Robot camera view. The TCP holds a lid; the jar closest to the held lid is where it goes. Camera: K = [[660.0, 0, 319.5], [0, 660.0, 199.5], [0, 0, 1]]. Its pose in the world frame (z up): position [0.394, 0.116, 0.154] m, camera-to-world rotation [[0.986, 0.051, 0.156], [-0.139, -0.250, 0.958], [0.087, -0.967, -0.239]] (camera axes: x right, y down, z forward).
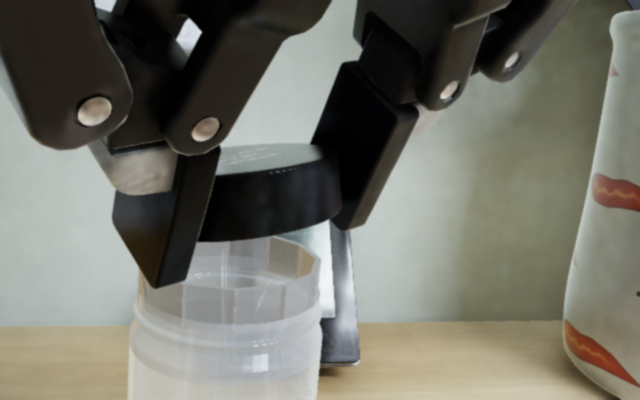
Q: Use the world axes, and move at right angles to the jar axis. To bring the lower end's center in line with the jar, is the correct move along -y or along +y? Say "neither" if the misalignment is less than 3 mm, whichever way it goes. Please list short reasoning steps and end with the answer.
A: Move right ≈ -1.7 mm, along [1.00, -0.04, 0.00]
Move farther from the camera ≈ -4.9 mm, along [0.04, 1.00, 0.00]
y: -1.7 × -0.04 + -4.9 × 1.0 = -4.8 mm
=> -y
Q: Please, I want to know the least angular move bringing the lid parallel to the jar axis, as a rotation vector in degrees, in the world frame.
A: [3, 9, 0]
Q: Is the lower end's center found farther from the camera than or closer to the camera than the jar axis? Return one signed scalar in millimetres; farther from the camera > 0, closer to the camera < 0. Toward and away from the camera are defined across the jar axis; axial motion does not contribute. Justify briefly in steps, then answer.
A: Lower end at (242, 214), jar at (232, 256)
Gap along the axis ≈ 8.8 mm
Pushed straight on, it lands at (240, 249)
Its miss has a component of 6.8 px farther from the camera
Scale that way ≈ 1.39 px/mm
Offset = 6.8 / 1.39 = 4.9 mm
=> +4.9
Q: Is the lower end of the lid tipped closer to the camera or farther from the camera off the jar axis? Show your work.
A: Lower end at (242, 214)
10 mm back along its center line: (237, 172)
If it were straight, that would be at (244, 172)
The difference has a component of 0.4 px farther from the camera
At about 0.9 px/mm, that's 0.4 / 0.9 = 0.4 mm
Its upper end leans asin(0.4 / 10) = 2° that way, so its lower end points closer to the camera
=> Closer
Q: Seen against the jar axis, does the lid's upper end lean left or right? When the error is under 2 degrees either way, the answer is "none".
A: Left
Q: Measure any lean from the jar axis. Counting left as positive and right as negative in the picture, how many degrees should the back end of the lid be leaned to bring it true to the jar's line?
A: -9°
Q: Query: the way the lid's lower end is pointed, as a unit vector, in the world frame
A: [0.16, -0.05, -0.99]
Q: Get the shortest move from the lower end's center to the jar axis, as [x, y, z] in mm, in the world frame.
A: [-1.9, -4.8, 0.0]
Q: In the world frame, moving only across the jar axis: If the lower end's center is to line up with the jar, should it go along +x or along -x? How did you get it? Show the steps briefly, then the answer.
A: Move right ≈ -1.7 mm, along [1.00, -0.04, 0.00]
Move farther from the camera ≈ -4.9 mm, along [0.04, 1.00, 0.00]
x: -1.7 × 1.0 + -4.9 × 0.04 = -1.9 mm
=> -x
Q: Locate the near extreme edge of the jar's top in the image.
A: (229, 289)
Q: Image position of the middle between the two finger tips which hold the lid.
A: (246, 231)
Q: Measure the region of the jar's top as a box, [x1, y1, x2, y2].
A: [140, 229, 320, 289]
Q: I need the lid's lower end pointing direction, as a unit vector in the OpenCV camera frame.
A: [0.08, 0.97, 0.21]
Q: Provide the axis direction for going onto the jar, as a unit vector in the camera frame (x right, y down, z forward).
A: [-0.09, 0.97, 0.24]
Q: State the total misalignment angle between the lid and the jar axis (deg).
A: 10 degrees
